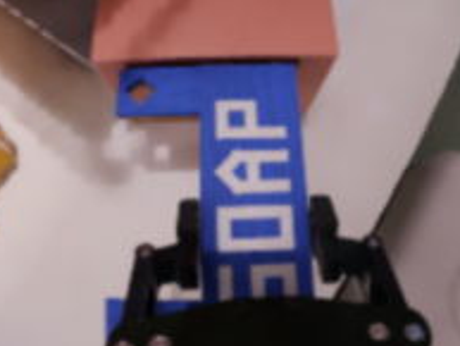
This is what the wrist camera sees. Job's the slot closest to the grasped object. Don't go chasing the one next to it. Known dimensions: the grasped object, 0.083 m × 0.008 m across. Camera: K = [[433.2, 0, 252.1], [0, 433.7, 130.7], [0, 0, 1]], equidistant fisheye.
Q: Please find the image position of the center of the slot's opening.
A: (212, 64)

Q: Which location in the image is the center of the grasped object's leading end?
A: (206, 69)

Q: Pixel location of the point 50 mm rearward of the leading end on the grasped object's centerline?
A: (206, 170)

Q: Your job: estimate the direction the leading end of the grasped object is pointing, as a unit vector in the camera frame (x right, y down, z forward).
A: [-0.04, -0.92, 0.39]

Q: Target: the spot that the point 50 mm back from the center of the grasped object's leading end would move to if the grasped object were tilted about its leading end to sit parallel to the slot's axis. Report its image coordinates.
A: (208, 174)

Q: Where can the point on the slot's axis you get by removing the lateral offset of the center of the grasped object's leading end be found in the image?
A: (212, 69)

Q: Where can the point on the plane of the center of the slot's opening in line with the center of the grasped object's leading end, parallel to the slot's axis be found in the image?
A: (206, 63)

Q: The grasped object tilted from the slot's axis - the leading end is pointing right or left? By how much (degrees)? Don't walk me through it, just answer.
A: Right, 1°

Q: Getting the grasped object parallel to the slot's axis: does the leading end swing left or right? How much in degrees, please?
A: Left, 1°

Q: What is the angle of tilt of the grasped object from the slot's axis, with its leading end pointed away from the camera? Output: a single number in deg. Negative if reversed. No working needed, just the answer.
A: 7

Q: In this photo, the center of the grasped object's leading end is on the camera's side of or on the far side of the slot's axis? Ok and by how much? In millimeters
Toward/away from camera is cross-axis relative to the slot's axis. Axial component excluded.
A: Unclear from this view: probably between 3.0 mm to the camera's side and 9.0 mm to the far side. I'd look again from closer, or from another side.
